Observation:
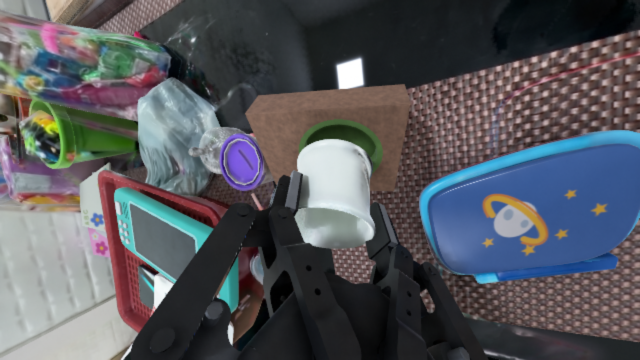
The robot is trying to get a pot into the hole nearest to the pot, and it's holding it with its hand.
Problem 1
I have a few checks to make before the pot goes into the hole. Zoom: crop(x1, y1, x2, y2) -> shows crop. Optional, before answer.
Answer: crop(250, 90, 430, 270)
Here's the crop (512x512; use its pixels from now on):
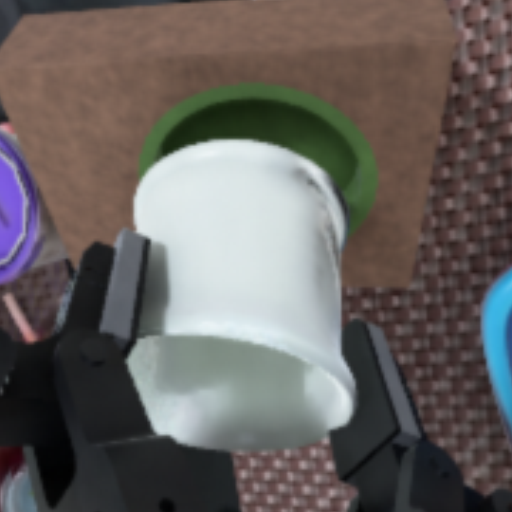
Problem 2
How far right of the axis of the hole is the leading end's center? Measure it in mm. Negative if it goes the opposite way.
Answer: -3.3
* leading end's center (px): (240, 217)
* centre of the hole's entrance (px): (254, 187)
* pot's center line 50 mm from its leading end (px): (221, 362)
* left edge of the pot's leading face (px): (137, 205)
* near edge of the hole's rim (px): (266, 97)
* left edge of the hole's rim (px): (152, 176)
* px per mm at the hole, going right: 3.1
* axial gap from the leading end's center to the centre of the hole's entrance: 15.1 mm
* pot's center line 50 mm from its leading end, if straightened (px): (221, 355)
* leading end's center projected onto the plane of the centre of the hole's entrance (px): (244, 185)
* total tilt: 4°
